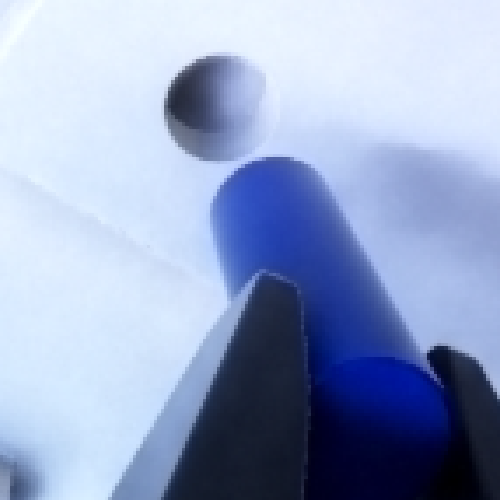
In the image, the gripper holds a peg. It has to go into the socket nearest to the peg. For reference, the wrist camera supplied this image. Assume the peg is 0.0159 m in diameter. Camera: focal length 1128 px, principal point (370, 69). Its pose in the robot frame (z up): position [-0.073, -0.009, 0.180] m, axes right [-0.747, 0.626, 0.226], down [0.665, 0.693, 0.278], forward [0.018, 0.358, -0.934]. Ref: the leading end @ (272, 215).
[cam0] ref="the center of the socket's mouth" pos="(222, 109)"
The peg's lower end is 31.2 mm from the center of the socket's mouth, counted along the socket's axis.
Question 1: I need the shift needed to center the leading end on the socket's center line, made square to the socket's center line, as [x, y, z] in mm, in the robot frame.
[-0.3, -4.9, 0.0]
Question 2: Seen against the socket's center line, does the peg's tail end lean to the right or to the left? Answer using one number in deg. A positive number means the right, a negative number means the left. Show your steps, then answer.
Leading end at (272, 215)
30 mm back along its center line: (320, 333)
If it were straight, that would be at (316, 335)
The difference has a component of 4.4 px to the right
At about 10.12 px/mm, that's 4.4 / 10.12 = 0.4 mm
Its tail end leans asin(0.4 / 30) = 1° that way, so its leading end points to the left
=> +1
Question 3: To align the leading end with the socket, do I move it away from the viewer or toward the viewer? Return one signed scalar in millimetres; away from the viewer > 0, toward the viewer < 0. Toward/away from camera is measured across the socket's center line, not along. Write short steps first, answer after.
Leading end at (272, 215), socket at (222, 109)
Gap along the axis ≈ 31.2 mm
Pushed straight in, it lands at (242, 132)
Its miss has a component of 28.8 px away from the viewer
Scale that way ≈ 6.29 px/mm
Offset = 28.8 / 6.29 = 4.6 mm
=> -4.6
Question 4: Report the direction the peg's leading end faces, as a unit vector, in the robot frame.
[0.01, 0.00, -1.00]
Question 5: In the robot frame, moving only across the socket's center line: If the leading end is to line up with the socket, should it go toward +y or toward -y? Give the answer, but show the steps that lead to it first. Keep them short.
Move to the right ≈ -1.7 mm, along [-0.91, 0.41, 0.00]
Move away from the viewer ≈ -4.6 mm, along [0.41, 0.91, 0.00]
y: -1.7 × 0.41 + -4.6 × 0.91 = -4.9 mm
=> -y
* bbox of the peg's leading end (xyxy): [208, 155, 335, 274]
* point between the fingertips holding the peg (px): (326, 337)
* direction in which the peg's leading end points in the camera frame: [-0.24, -0.27, 0.93]
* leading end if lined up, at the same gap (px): (248, 188)
